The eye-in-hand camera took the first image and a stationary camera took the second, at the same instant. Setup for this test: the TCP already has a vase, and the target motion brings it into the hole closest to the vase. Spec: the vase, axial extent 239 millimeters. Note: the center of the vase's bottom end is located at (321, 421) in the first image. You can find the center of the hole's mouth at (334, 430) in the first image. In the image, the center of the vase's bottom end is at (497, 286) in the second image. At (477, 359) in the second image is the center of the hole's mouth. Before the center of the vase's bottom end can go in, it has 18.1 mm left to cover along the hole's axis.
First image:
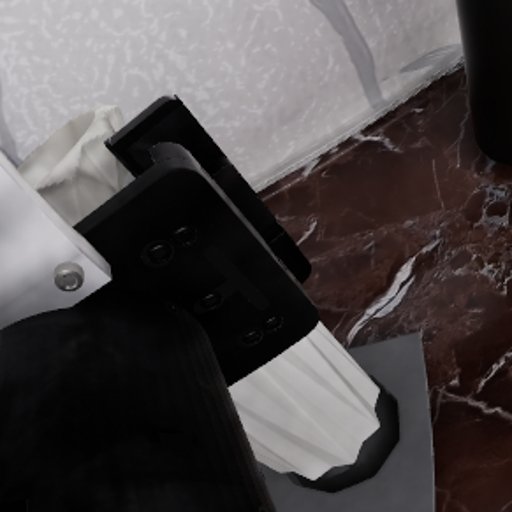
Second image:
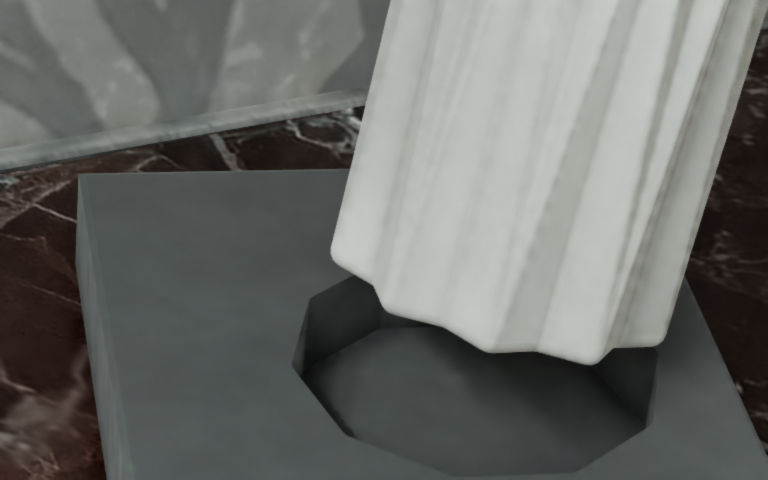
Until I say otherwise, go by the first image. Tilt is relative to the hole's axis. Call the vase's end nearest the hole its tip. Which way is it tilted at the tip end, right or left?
right
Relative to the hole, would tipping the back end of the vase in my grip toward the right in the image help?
Yes
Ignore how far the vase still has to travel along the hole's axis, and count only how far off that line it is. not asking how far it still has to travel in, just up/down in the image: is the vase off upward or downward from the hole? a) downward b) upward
b
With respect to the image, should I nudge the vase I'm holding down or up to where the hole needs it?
down
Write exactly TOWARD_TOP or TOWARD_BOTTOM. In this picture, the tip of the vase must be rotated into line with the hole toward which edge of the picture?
TOWARD_TOP
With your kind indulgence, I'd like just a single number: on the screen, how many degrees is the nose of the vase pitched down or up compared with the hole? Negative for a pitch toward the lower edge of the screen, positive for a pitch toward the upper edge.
-12°
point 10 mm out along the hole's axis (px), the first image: (331, 428)
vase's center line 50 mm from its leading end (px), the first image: (286, 393)
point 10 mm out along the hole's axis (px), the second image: (482, 325)
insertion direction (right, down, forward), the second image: [-0.09, 0.82, 0.56]
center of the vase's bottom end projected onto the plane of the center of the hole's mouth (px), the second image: (488, 347)
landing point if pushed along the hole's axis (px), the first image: (328, 426)
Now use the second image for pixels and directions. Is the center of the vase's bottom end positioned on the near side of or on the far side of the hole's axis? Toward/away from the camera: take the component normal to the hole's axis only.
far side
